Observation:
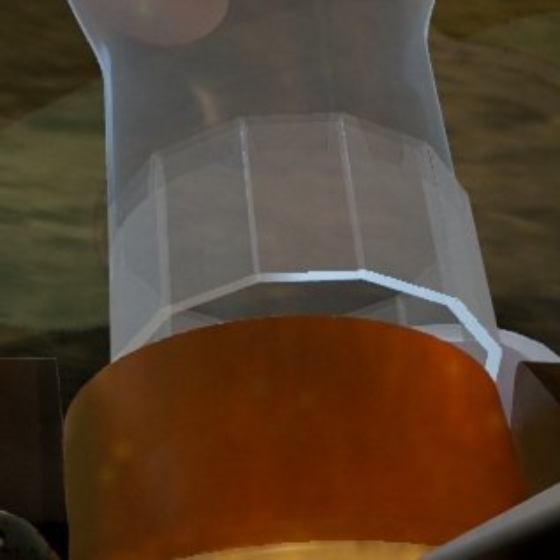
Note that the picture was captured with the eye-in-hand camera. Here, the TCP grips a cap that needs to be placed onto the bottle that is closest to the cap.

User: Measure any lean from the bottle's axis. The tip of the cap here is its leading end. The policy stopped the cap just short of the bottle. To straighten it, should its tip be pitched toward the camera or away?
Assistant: Its tip should be pitched away from the camera.
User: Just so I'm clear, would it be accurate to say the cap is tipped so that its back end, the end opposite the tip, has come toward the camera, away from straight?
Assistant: No
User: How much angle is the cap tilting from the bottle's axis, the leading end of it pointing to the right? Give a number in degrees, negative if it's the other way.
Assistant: 0
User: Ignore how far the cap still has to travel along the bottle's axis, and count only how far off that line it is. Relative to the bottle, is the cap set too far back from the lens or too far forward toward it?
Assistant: Too far back from the lens, 2 mm.
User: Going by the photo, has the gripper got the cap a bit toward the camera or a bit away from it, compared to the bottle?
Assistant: A bit away from the camera, 2 mm.
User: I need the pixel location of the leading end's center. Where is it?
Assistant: [279, 424]
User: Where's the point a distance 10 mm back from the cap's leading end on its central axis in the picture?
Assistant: [289, 515]
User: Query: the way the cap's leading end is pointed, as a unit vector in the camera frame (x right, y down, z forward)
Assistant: [-0.01, -0.77, 0.64]
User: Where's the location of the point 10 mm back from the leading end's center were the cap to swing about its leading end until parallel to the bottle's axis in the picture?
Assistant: [288, 512]
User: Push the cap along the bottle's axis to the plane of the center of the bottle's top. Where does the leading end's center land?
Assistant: [276, 394]
